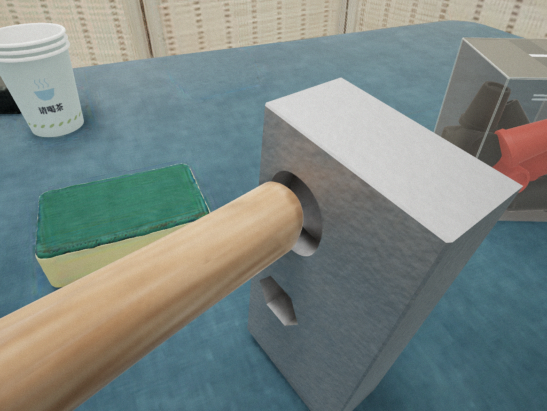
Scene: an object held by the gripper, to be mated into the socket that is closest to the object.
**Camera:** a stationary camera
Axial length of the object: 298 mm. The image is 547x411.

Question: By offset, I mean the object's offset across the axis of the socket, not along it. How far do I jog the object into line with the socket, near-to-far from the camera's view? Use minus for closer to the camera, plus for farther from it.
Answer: -1.9 mm
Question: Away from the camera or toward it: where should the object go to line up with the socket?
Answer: Toward it
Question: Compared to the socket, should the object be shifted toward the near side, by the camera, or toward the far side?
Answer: Toward the near side, 1.9 mm.
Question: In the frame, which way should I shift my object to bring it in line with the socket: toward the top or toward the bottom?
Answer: bottom
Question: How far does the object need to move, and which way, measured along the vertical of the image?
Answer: 1.9 mm toward the bottom
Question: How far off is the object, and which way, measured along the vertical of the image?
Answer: 1.9 mm toward the top
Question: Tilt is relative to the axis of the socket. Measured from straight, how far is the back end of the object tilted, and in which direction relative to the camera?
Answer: 16.5°, toward the camera
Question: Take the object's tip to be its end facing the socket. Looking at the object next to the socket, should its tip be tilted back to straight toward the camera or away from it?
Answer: Its tip should be tilted back toward the camera.
